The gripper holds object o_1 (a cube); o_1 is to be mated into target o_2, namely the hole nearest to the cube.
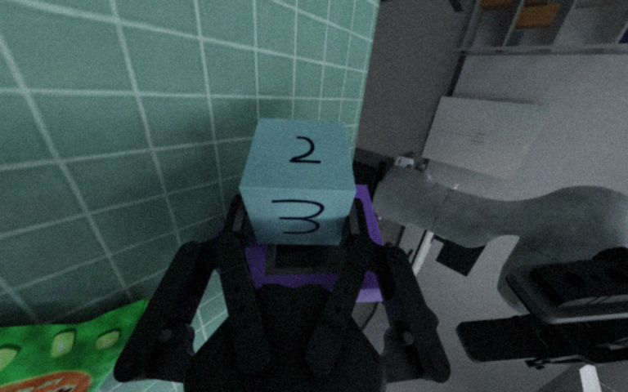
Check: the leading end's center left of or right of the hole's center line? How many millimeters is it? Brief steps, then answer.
Leading end at (300, 209), hole at (314, 226)
Gap along the axis ≈ 4.9 mm
Pushed straight in, it lands at (300, 212)
Its miss has a component of 14.3 px left
Scale that way ≈ 1.11 px/mm
Offset = 14.3 / 1.11 = 12.9 mm
Answer: Left, 12.9 mm

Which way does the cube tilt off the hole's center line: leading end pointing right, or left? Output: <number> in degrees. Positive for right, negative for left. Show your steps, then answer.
Leading end at (300, 209)
50 mm back along its center line: (300, 169)
If it were straight, that would be at (298, 167)
The difference has a component of 1.6 px right
At about 1.38 px/mm, that's 1.6 / 1.38 = 1.2 mm
Its rear end leans asin(1.2 / 50) = 1° that way, so its leading end points left
Answer: -1

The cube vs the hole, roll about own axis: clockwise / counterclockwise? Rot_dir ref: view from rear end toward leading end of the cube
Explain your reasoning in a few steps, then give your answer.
Across its leading end, its midline runs from (264, 208) to (335, 210)
Matched to the hole, that would run from (264, 209) to (335, 209)
So it's rolled about 2° clockwise
Answer: Clockwise

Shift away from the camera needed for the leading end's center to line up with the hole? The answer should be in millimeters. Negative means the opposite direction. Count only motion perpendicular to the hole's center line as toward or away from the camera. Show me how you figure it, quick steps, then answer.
Leading end at (300, 209), hole at (314, 226)
Gap along the axis ≈ 4.9 mm
Pushed straight in, it lands at (300, 212)
Its miss has a component of 13.6 px away from the camera
Scale that way ≈ 0.92 px/mm
Offset = 13.6 / 0.92 = 14.8 mm
Answer: -14.8

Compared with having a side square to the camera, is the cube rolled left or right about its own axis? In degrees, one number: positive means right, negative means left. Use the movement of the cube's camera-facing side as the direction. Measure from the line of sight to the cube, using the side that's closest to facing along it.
-2

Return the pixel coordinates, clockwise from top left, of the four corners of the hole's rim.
(278, 195), (346, 194), (360, 265), (271, 267)

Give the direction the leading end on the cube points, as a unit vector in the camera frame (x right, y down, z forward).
[-0.05, 0.62, 0.78]

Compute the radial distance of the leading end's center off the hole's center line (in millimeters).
19.7 mm

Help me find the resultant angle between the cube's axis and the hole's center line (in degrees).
2 degrees
